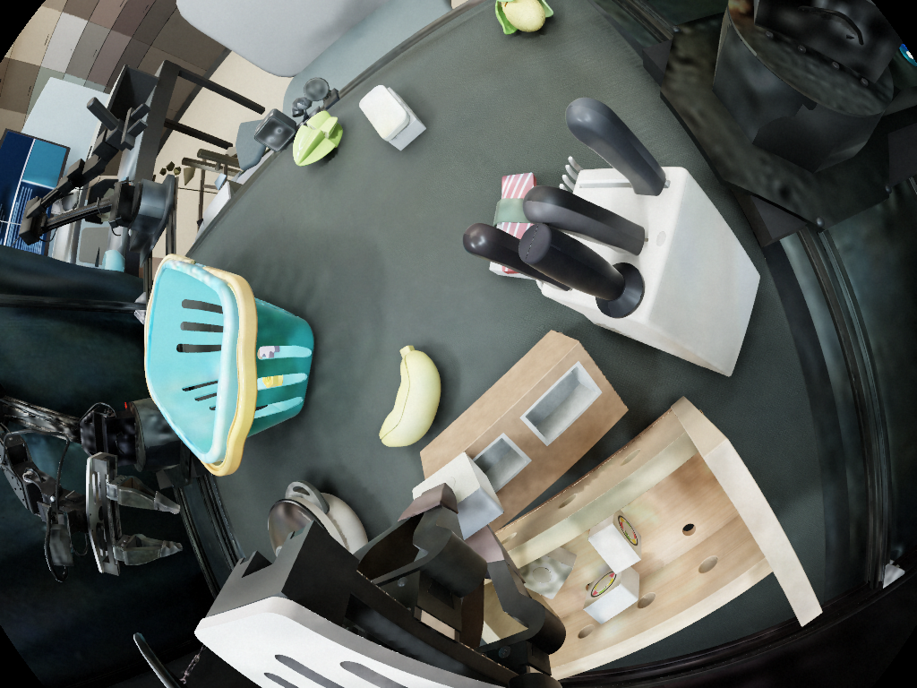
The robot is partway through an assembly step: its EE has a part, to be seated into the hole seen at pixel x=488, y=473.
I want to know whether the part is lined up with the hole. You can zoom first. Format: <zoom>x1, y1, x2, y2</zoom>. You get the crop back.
<zoom>280, 330, 560, 610</zoom>
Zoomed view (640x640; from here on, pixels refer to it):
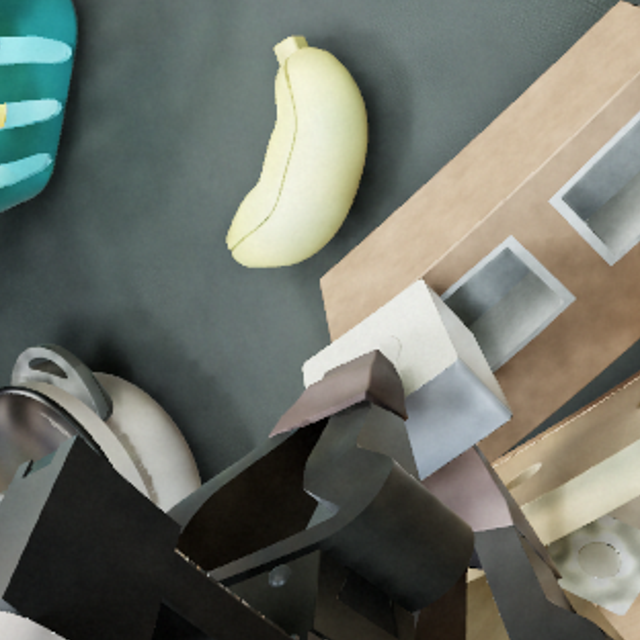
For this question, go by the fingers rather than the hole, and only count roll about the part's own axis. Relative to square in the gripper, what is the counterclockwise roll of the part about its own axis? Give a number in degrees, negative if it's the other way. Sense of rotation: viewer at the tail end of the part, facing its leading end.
1
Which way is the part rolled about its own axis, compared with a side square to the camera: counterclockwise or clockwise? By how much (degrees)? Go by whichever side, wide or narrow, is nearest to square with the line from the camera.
Counterclockwise, 23°
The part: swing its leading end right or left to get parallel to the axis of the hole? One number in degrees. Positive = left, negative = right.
0
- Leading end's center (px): [387, 348]
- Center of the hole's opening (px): [477, 327]
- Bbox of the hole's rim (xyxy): [385, 245, 565, 402]
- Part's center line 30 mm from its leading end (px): [410, 419]
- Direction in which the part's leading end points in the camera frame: [-0.18, -0.19, 0.96]
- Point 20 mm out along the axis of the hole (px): [498, 370]
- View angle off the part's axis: 34°
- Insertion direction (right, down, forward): [-0.18, -0.20, 0.96]
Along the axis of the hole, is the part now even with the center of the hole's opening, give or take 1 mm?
No
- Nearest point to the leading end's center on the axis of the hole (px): [479, 333]
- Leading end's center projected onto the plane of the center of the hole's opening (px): [385, 343]
